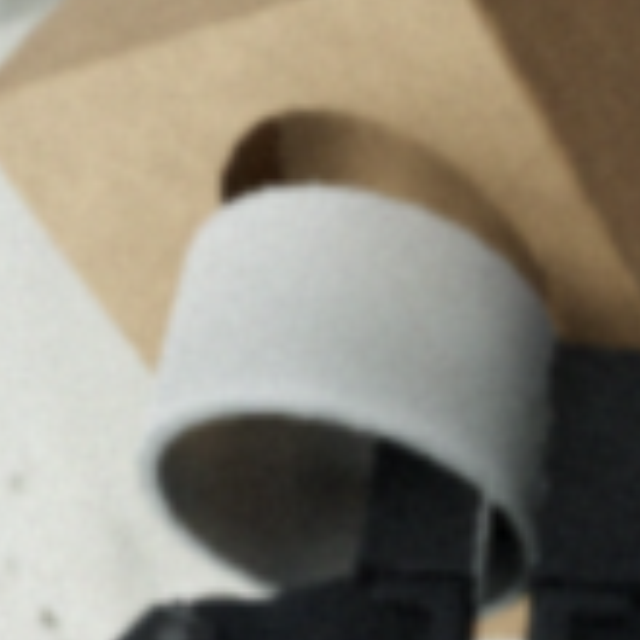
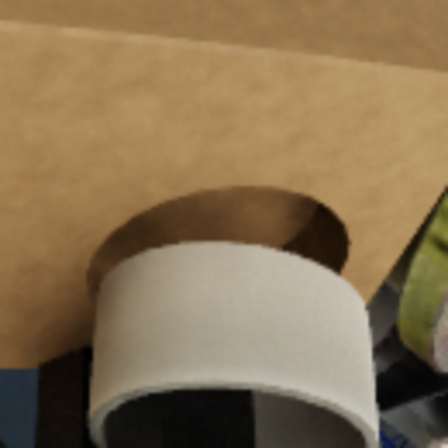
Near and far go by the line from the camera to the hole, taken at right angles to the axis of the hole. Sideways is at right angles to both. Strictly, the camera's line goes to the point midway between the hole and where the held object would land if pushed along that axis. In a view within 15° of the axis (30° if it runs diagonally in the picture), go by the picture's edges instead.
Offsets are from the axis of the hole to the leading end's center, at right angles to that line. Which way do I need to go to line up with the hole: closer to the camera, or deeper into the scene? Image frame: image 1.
Deeper into the scene.
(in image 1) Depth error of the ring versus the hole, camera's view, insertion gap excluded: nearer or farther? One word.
nearer
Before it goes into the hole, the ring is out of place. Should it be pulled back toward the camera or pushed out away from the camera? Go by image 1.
Pushed out
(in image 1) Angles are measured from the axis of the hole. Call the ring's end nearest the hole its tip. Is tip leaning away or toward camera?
toward
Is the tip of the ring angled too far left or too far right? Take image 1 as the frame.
Too far left
